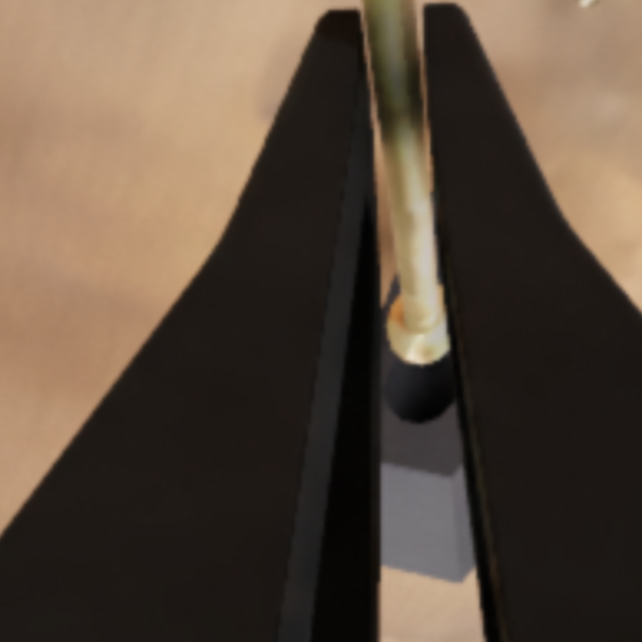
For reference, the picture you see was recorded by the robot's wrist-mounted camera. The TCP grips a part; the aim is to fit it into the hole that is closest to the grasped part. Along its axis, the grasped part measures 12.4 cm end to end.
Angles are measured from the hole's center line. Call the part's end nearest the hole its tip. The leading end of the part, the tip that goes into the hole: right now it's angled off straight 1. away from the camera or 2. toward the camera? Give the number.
1

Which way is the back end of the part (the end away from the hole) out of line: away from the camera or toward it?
Toward it

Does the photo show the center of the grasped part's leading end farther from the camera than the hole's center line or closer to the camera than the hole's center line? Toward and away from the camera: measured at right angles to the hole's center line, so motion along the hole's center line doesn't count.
Closer

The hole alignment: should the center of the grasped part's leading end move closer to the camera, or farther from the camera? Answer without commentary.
Farther

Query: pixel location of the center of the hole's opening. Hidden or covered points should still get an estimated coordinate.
(421, 385)

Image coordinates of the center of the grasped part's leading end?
(423, 326)

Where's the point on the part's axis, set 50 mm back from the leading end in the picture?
(404, 143)

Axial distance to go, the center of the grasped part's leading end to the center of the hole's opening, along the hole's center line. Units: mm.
19.0 mm

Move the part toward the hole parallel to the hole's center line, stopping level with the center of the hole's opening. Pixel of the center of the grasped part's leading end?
(431, 411)
